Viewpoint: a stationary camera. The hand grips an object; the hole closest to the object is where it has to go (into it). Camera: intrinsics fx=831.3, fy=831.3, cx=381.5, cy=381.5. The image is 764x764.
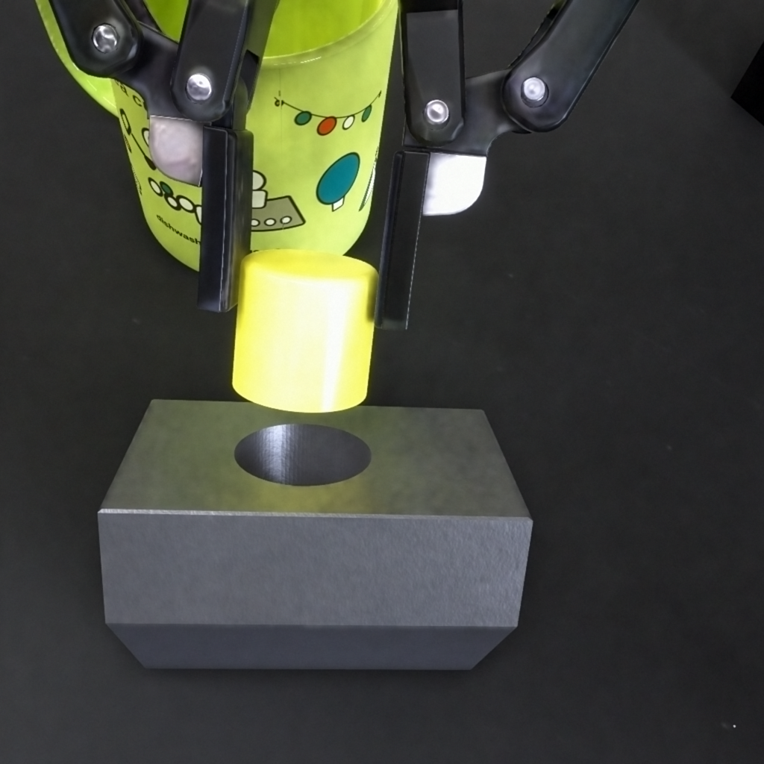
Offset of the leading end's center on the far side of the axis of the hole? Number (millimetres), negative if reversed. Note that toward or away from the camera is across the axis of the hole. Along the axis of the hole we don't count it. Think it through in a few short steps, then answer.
Leading end at x=300, y=387, hole at x=303, y=452
Gap along the axis ≈ 16.1 mm
Pushed straight in, it lands at x=298, y=450
Its miss has a component of 2.4 px to the far side
Scale that way ≈ 1.9 px/mm
Offset = 2.4 / 1.9 = 1.3 mm
So: 1.3
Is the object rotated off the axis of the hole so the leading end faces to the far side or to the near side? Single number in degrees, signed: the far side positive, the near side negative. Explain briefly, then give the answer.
If it were straight, the object would be seen about 68° from end-on
It's seen about 70° from end-on
Its back end leans 70 - 68 = 2° to the far side, so its leading end points to the near side
So: -2
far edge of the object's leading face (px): x=300, y=366
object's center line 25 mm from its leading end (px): x=309, y=281
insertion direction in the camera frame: [-0.06, 0.93, 0.37]
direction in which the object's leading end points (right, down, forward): [-0.12, 0.94, 0.33]
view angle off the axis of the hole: 63°
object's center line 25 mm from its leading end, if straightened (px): x=303, y=282
